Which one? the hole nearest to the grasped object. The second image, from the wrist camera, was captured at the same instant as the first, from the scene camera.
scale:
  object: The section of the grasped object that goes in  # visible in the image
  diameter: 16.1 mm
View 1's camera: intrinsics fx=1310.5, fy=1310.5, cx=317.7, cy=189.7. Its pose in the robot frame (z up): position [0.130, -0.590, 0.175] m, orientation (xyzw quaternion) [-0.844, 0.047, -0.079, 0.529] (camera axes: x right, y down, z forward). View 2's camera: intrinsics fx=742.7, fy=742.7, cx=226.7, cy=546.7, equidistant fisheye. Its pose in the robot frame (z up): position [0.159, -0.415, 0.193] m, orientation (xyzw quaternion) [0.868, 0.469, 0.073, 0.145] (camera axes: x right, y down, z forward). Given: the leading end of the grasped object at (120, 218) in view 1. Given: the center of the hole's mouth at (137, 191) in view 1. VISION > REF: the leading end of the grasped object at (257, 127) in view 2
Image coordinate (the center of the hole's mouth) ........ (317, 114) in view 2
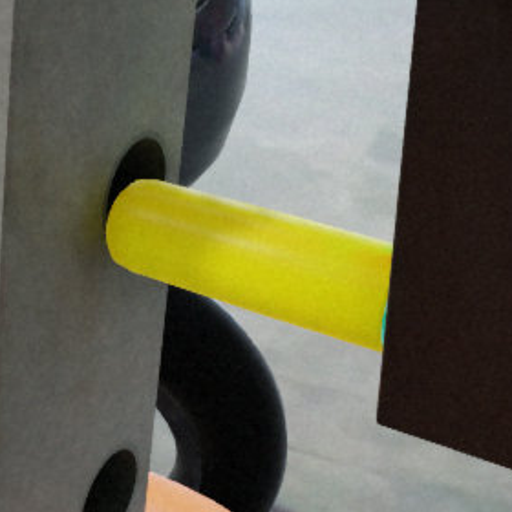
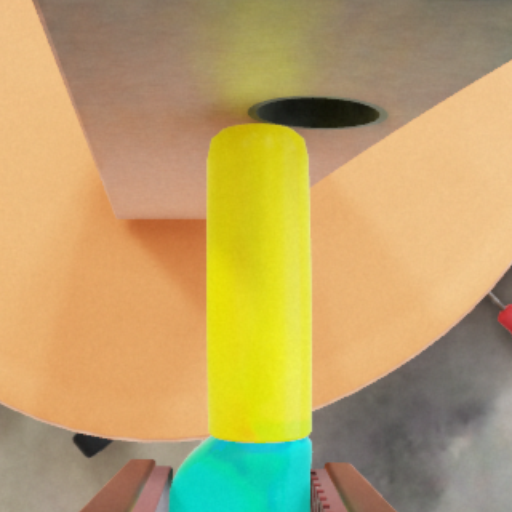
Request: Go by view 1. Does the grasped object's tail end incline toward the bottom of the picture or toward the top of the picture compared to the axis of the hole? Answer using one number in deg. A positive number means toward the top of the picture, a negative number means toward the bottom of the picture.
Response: 0
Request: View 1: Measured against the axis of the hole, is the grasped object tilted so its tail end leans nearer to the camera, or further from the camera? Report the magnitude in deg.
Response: 1° further
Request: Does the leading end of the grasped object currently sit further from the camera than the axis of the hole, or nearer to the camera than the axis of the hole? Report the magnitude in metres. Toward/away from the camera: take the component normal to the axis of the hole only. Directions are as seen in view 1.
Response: 0.008 m nearer
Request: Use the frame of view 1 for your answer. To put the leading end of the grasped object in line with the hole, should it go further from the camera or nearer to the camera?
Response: Further
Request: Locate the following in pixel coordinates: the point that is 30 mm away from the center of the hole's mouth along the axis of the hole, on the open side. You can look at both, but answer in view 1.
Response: (295, 237)
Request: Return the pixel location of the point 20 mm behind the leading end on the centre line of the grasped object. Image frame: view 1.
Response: (228, 250)
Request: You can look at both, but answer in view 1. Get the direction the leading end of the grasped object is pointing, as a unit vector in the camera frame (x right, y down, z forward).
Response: [-0.91, -0.25, 0.32]
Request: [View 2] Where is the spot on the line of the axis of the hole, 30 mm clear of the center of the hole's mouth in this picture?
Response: (315, 299)
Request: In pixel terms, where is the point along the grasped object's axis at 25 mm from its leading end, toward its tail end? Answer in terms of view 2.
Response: (259, 282)
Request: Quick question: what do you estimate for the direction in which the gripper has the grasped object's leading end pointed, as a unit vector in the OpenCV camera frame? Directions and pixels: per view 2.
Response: [-0.01, -0.94, -0.33]
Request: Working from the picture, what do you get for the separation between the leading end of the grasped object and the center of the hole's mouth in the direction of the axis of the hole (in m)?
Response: 0.002
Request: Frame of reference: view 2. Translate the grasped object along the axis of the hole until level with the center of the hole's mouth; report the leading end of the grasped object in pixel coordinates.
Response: (257, 112)
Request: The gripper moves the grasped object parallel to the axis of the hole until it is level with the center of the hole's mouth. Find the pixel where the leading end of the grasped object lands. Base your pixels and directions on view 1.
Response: (107, 214)
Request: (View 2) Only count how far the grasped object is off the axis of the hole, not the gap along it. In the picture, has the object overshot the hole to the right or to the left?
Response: It has overshot to the left.
